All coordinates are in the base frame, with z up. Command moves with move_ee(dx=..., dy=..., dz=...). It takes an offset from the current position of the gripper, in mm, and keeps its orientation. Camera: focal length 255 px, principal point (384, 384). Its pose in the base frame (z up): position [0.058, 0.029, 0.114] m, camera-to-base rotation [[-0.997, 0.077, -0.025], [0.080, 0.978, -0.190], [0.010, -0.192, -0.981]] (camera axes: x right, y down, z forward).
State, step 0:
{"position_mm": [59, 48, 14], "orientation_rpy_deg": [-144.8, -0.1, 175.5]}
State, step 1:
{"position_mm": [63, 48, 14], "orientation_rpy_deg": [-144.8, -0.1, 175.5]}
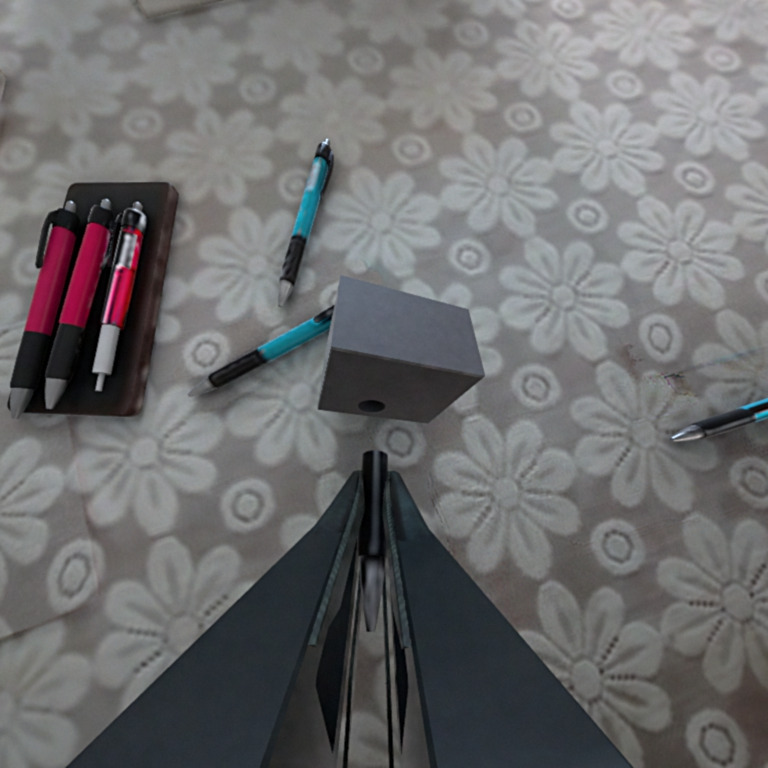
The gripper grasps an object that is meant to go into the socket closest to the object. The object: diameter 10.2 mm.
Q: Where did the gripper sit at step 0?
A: [59, 48, 14]
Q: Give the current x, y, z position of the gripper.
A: [63, 48, 14]
